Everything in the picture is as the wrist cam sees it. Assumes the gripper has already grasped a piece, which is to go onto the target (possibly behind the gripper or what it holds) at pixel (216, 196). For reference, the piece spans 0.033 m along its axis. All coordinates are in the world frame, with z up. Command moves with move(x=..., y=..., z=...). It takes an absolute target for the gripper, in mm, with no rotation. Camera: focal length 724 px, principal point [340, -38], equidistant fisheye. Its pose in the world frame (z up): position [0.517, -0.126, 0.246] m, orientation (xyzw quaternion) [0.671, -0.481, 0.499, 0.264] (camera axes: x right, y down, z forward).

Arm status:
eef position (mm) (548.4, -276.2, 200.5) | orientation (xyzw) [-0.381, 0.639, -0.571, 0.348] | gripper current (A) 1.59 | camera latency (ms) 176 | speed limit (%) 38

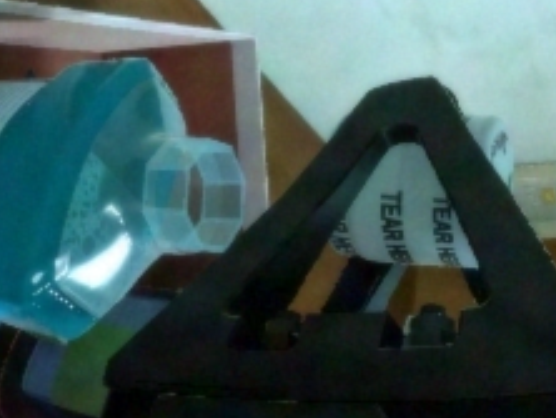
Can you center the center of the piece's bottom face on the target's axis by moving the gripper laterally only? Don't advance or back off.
move(x=544.0, y=-269.0, z=200.5)
